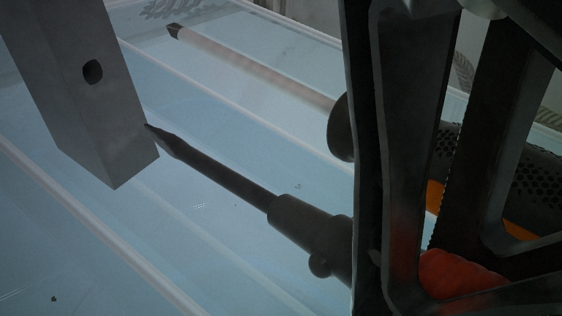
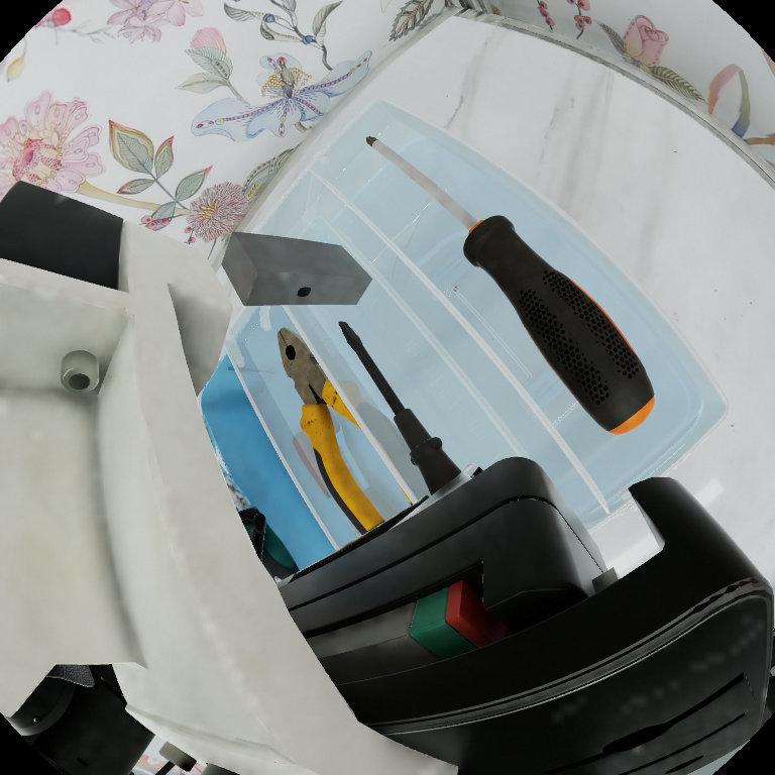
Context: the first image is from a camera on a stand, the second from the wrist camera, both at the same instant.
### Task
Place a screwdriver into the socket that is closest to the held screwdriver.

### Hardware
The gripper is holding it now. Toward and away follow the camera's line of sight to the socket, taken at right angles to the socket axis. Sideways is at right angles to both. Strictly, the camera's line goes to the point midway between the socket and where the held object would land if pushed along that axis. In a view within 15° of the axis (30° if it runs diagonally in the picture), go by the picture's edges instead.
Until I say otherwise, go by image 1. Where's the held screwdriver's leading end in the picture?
[146, 129]
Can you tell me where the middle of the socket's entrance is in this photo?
[92, 72]
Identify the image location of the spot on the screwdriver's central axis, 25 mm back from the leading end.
[208, 166]
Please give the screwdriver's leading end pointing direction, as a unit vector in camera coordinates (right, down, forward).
[-0.68, -0.36, 0.64]
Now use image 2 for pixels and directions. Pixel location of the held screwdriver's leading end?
[341, 321]
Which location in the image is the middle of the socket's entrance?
[304, 291]
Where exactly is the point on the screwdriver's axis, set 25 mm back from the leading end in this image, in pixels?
[370, 365]
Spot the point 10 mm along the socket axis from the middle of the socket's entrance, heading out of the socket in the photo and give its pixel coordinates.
[314, 306]
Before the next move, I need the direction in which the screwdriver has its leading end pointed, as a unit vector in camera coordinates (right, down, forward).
[-0.51, -0.78, 0.37]
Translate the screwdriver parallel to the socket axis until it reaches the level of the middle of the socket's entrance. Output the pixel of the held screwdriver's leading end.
[319, 293]
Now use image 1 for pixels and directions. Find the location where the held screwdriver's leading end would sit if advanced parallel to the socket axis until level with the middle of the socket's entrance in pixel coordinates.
[102, 101]
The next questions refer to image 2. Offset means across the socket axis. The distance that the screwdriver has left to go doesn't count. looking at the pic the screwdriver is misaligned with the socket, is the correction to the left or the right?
to the left
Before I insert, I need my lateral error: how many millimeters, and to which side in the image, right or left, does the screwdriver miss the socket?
5.1 mm, right
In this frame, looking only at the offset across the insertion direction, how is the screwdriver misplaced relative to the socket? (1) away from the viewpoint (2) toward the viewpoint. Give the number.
1
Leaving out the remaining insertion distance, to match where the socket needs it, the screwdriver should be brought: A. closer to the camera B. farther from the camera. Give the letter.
A
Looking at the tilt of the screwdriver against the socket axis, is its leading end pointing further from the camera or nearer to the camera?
Further
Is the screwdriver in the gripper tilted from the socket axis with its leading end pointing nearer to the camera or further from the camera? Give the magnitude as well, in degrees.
3° further
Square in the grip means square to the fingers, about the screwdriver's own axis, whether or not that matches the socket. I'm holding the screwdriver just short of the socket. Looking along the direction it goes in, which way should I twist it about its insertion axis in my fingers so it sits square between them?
Clockwise
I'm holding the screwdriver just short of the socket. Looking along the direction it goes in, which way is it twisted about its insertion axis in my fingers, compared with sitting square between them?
Counterclockwise
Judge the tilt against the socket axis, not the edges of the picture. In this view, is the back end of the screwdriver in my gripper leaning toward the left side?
Yes
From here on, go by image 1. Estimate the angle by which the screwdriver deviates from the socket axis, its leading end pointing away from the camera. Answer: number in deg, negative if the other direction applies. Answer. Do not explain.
5
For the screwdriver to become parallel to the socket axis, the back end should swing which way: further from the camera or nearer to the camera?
Further
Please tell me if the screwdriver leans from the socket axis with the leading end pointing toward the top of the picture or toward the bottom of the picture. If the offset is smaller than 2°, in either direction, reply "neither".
neither
